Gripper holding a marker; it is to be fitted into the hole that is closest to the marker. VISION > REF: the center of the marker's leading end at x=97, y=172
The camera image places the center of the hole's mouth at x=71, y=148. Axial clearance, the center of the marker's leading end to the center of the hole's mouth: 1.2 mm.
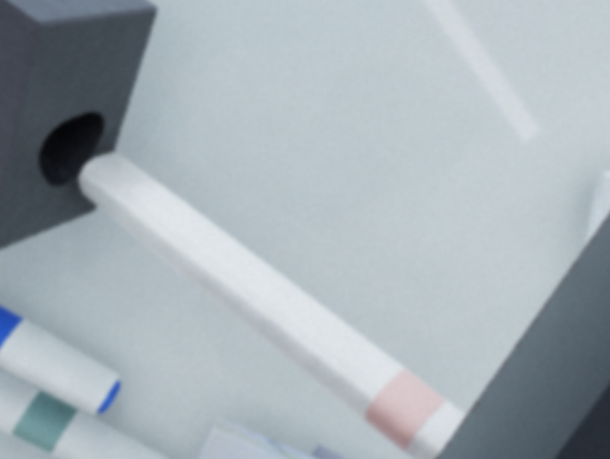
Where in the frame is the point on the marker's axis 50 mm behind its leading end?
x=259, y=299
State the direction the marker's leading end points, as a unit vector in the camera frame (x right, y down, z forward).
[-0.78, -0.59, 0.20]
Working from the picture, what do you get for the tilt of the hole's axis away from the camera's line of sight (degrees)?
61°
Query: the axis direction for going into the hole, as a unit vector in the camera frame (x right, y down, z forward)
[-0.81, -0.58, 0.09]
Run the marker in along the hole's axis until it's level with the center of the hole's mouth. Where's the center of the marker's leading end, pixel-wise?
x=92, y=169
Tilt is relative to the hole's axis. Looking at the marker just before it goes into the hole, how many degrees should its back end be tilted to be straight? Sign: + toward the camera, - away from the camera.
-6°
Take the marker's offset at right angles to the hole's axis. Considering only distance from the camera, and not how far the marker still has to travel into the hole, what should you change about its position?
Move it closer to the camera
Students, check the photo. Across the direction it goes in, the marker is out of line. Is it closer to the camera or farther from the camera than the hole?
Farther
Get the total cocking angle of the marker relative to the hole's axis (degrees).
7°
